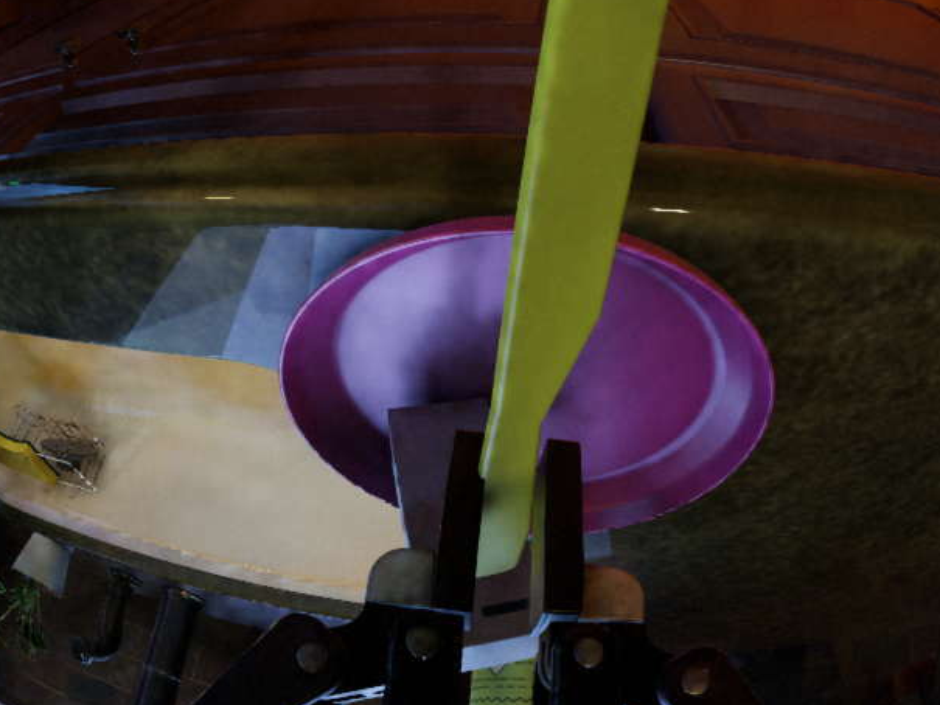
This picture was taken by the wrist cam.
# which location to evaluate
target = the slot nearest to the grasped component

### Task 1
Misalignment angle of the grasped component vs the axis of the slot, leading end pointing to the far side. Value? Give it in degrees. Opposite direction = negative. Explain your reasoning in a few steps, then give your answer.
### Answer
Leading end at [491, 570]
50 mm back along its center line: [504, 495]
If it were straight, that would be at [510, 491]
The difference has a component of 5.2 px to the near side
At about 4.08 px/mm, that's 5.2 / 4.08 = 1.3 mm
Its back end leans asin(1.3 / 50) = 1° that way, so its leading end points to the far side
Final answer: +1
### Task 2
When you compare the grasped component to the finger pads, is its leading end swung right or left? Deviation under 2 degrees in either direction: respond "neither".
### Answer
neither
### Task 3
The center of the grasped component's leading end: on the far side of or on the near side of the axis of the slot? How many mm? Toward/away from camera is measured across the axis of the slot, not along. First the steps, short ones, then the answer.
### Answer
Leading end at [491, 570], slot at [507, 607]
Gap along the axis ≈ 25.2 mm
Pushed straight in, it lands at [485, 596]
Its miss has a component of 4.9 px to the far side
Scale that way ≈ 2.83 px/mm
Offset = 4.9 / 2.83 = 1.7 mm
Final answer: Far side, 1.7 mm
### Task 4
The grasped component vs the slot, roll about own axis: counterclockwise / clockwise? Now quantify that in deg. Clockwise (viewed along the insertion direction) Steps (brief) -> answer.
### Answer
Across its leading end, its midline runs from [472, 574] to [510, 566]
Matched to the slot, that would run from [472, 574] to [510, 567]
So it's rolled about 2° counterclockwise
Final answer: Counterclockwise, 2 degrees
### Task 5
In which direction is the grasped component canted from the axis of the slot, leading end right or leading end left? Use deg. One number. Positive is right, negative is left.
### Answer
+1
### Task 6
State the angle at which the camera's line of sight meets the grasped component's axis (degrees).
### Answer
19 degrees
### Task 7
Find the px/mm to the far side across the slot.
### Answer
2.8
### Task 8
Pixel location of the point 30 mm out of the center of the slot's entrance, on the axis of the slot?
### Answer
[518, 578]
